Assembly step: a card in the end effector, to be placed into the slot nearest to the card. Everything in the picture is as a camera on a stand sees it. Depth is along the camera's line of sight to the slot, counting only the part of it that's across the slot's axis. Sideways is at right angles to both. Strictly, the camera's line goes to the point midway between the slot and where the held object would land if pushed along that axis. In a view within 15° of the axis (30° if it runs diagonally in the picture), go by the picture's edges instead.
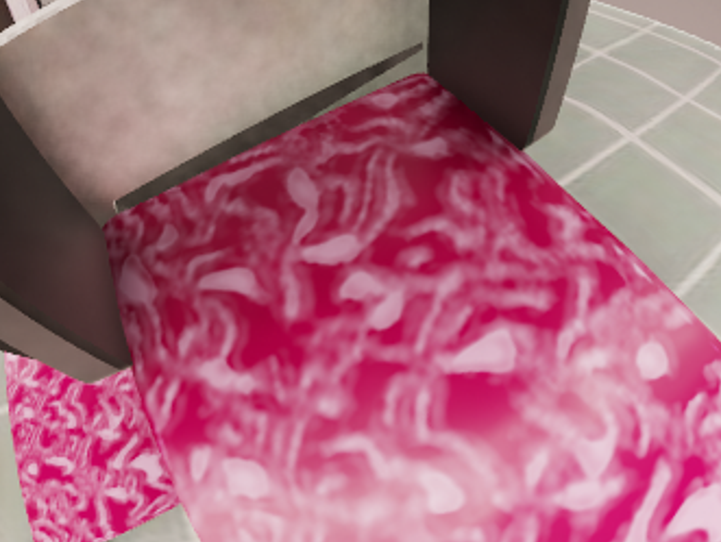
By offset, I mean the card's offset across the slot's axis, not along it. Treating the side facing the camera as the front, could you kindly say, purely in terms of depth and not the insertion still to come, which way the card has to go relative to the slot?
Toward the back

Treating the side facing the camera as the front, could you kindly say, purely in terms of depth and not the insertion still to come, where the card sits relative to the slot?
In front of it

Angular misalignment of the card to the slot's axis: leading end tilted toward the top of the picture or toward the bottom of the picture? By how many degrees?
13° up

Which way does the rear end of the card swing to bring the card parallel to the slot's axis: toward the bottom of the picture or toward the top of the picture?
Up

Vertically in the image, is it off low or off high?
Low

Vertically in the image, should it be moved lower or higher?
Higher
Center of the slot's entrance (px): (289, 122)
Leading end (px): (267, 140)
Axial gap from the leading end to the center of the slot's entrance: 4.3 mm
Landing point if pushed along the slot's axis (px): (255, 130)
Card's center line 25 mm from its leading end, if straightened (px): (369, 223)
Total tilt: 15°
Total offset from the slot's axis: 6.0 mm
